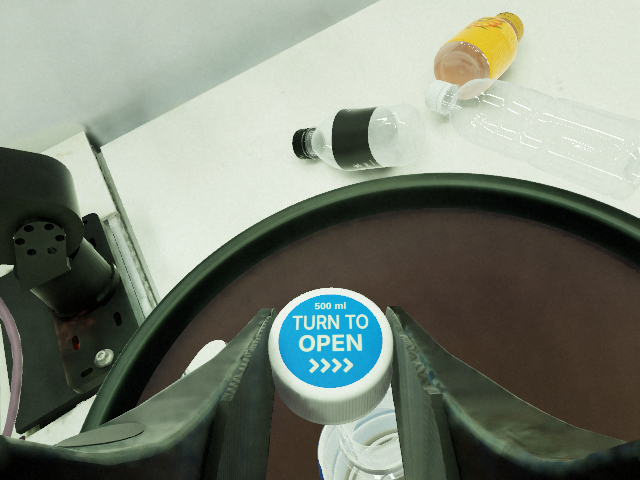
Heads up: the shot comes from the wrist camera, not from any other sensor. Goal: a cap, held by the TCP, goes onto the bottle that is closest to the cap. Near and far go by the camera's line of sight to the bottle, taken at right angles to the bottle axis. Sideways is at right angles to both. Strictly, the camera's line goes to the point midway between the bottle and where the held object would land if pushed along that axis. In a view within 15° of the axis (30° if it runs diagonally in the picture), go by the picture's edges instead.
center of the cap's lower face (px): (332, 365)
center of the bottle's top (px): (371, 412)
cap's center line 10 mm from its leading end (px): (330, 347)
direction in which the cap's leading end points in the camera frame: [0.05, 0.62, 0.78]
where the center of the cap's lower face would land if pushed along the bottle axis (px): (364, 430)

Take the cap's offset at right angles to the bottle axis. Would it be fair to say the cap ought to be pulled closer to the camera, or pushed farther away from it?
pushed

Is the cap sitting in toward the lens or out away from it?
in

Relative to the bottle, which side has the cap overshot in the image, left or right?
Left

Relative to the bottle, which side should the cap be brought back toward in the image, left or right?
Right

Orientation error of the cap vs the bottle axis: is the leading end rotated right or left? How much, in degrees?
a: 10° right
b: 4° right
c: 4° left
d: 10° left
d

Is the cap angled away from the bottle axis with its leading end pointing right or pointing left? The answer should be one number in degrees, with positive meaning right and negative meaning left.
-10
